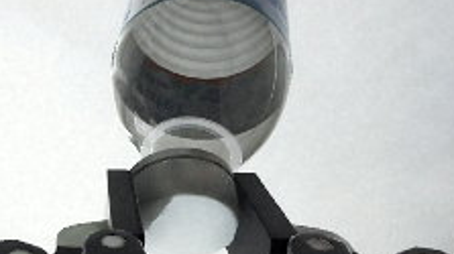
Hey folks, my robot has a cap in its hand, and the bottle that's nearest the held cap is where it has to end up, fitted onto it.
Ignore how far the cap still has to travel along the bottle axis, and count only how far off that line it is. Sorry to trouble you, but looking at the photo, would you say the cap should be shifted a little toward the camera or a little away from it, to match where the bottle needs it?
away
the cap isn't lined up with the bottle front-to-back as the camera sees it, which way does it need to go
back, away from the camera
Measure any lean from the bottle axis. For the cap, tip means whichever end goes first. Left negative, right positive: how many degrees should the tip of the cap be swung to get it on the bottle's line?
10°
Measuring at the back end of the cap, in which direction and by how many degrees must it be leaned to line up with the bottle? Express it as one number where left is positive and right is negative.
+10°
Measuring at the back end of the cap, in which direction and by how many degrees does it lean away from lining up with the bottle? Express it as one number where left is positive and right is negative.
-10°
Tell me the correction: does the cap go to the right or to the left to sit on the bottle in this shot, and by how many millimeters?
To the right, 2.4 millimeters
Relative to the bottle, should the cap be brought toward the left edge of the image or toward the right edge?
It should be brought toward the right edge.
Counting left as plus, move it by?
-2.4 mm
